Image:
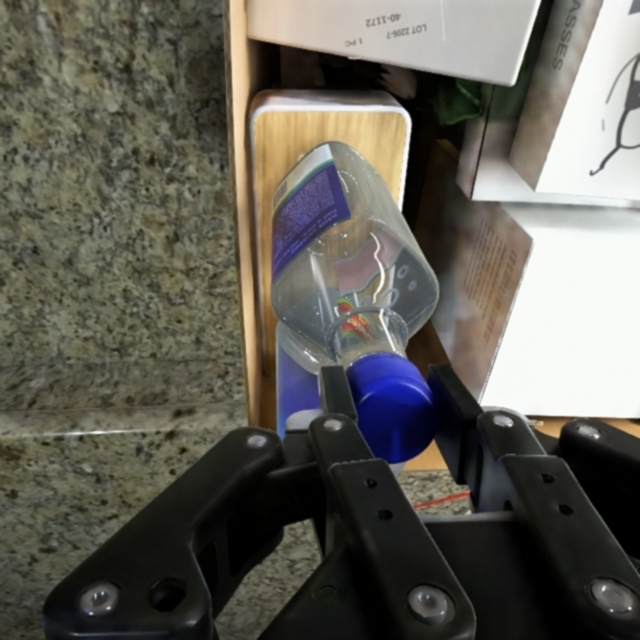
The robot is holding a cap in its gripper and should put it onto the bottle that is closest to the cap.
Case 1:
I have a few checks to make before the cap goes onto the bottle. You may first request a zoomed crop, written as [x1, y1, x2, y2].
[290, 330, 480, 520]
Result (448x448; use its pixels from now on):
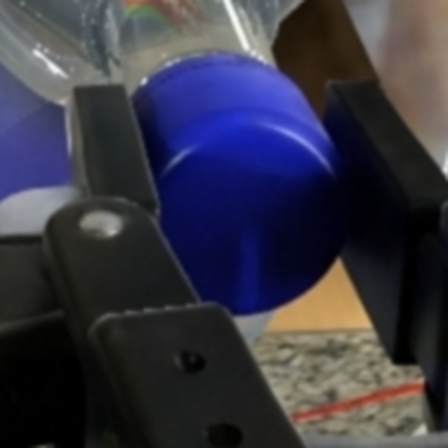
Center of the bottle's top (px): x=201, y=110
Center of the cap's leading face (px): x=213, y=151
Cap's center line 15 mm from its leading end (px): x=233, y=199
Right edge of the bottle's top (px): x=285, y=90
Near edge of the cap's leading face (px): x=187, y=57
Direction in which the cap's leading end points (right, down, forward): [-0.06, -0.29, 0.96]
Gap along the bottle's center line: 7.3 mm
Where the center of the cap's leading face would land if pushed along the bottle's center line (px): x=205, y=118

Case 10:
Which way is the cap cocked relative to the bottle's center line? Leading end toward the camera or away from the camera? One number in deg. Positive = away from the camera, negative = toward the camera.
17

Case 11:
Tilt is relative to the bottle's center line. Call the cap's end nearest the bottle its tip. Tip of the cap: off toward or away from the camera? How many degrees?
Away, 17°

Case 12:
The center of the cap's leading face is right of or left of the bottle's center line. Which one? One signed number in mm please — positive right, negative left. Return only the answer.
0.2

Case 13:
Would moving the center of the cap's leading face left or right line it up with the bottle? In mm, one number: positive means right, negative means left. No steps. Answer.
-0.2

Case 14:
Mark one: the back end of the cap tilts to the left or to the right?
right

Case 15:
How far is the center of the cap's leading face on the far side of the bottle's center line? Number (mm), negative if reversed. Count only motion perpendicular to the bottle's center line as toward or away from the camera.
1.7
